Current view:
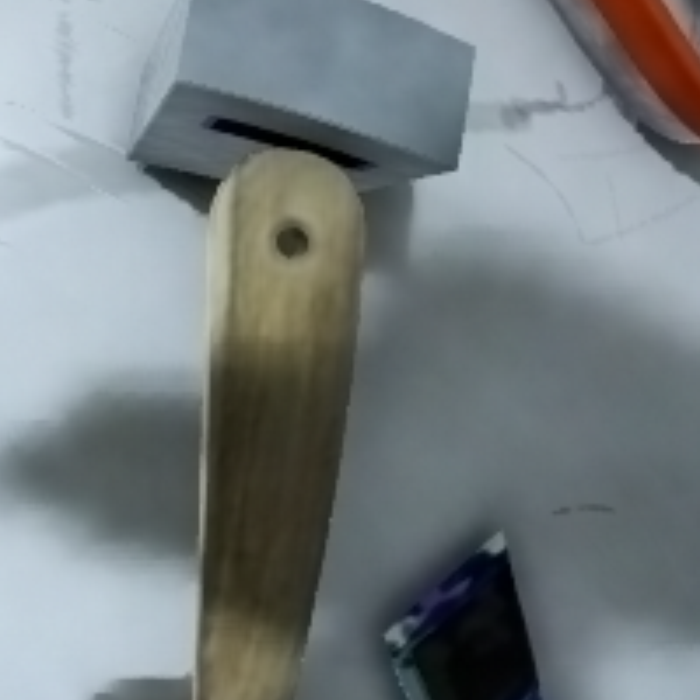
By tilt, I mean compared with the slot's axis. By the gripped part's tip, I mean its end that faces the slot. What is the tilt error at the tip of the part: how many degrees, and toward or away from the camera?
3° toward the camera
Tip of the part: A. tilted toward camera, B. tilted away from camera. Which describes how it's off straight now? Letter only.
A
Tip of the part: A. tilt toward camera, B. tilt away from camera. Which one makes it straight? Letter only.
B
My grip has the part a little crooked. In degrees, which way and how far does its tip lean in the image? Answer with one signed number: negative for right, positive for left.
8°
